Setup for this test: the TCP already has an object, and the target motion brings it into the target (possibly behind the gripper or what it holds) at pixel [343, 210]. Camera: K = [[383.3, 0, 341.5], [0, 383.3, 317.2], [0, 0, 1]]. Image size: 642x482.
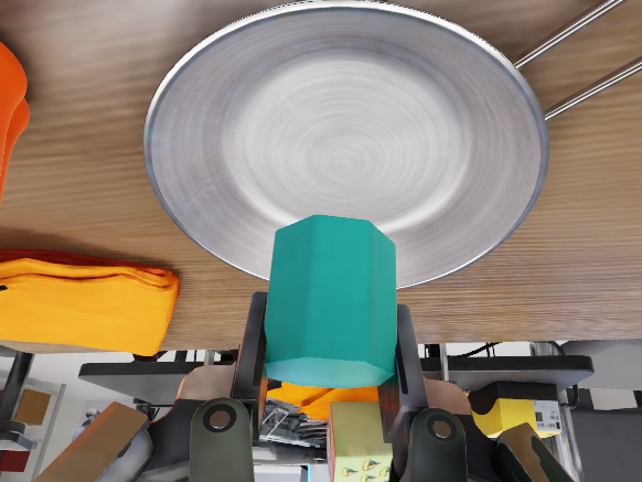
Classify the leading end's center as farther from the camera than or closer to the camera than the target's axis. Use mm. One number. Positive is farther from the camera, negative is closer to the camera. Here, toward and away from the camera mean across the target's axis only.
-11.7
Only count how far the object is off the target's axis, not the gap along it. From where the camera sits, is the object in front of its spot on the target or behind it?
in front
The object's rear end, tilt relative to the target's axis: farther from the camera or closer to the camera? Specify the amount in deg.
farther, 3.0°
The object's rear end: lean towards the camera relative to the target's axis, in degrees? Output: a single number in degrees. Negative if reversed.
-3.0
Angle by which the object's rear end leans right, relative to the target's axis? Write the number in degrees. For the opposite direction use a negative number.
-1.0
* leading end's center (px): (333, 251)
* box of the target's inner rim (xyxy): [151, 14, 537, 291]
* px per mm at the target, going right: 2.7
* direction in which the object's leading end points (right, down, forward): [0.04, -0.94, 0.35]
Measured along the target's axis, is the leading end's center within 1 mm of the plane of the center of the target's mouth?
no
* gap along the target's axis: 25.6 mm
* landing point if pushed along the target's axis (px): (336, 188)
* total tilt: 3.1°
